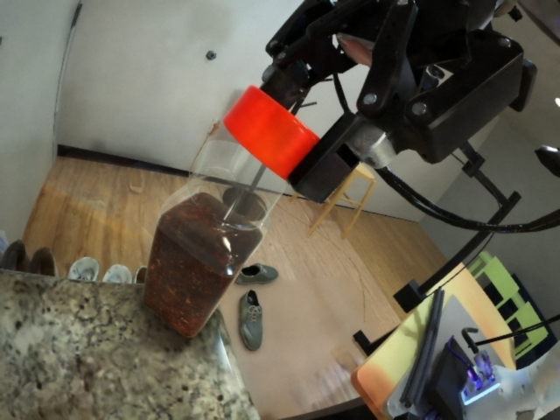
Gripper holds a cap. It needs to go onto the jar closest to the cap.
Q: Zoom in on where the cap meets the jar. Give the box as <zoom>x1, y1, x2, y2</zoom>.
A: <zoom>160, 60, 390, 290</zoom>
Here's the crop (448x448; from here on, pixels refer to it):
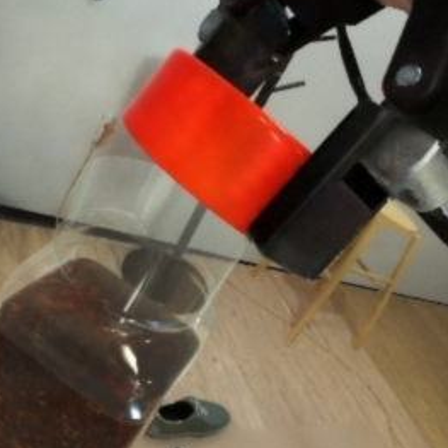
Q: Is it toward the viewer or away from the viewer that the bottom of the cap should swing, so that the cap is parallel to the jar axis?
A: away
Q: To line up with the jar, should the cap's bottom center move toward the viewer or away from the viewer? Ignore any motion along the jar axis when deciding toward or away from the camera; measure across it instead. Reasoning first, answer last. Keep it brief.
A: Bottom at [210, 182], jar at [166, 204]
Gap along the axis ≈ 14.0 mm
Pushed straight on, it lands at [186, 226]
Its miss has a component of 9.8 px toward the viewer
Scale that way ≈ 1.59 px/mm
Offset = 9.8 / 1.59 = 6.2 mm
Answer: away
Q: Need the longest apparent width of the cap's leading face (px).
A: 223
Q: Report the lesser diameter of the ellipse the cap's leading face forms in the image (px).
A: 40
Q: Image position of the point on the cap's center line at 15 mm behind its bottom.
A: [248, 136]
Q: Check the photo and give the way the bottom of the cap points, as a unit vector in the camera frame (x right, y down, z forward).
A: [-0.63, 0.71, 0.31]
